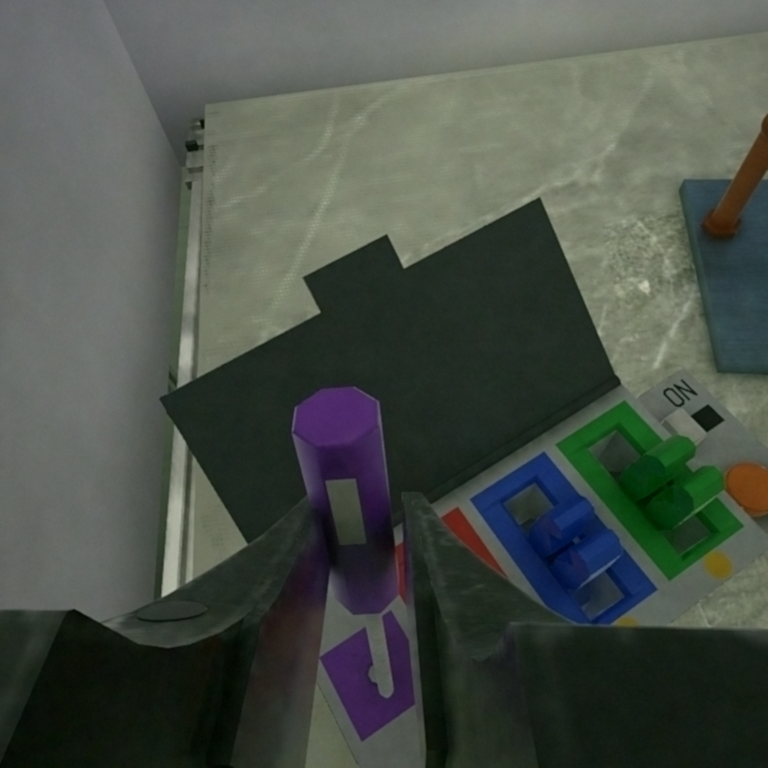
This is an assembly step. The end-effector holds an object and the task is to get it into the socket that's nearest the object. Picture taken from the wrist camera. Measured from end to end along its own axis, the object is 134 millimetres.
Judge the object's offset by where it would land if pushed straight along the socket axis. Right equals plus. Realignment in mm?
-5.9 mm
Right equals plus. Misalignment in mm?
5.9 mm
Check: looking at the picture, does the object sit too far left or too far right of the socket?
Too far right
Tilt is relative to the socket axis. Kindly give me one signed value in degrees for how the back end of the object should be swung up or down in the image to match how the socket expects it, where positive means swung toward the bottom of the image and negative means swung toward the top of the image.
+20°
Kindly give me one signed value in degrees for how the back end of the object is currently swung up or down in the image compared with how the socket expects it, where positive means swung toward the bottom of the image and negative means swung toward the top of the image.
-20°
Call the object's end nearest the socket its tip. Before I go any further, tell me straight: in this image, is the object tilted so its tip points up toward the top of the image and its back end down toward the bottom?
No
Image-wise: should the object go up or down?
Up
